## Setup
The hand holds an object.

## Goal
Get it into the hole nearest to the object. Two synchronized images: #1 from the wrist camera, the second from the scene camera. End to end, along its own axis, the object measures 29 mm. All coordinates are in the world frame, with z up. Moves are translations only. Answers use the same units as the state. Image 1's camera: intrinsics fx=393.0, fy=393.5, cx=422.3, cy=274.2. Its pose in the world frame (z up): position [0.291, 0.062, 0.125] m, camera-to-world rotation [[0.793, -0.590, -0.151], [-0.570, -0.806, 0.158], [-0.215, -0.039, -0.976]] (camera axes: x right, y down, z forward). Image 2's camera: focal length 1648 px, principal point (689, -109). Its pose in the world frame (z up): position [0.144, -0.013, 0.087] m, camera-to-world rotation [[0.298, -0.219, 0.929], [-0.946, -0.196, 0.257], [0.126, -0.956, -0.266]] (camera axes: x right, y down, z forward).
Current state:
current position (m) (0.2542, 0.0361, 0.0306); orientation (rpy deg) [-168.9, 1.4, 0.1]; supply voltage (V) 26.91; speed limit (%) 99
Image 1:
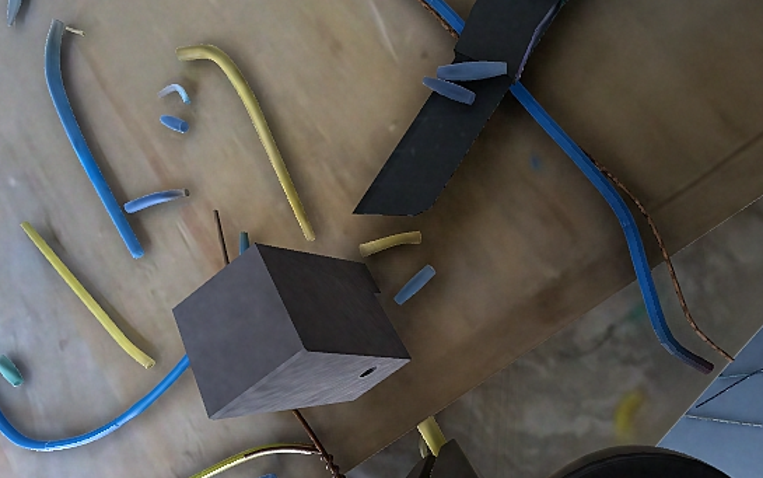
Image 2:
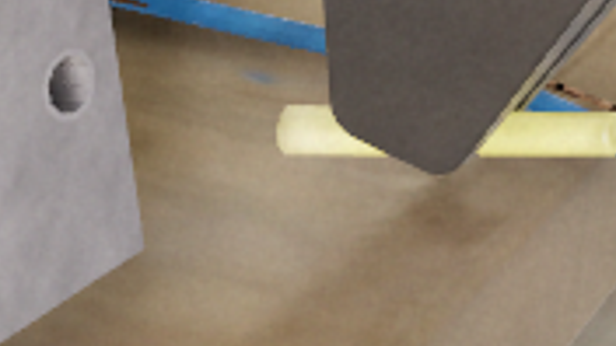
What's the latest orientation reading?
[-168.9, 1.4, 0.1]
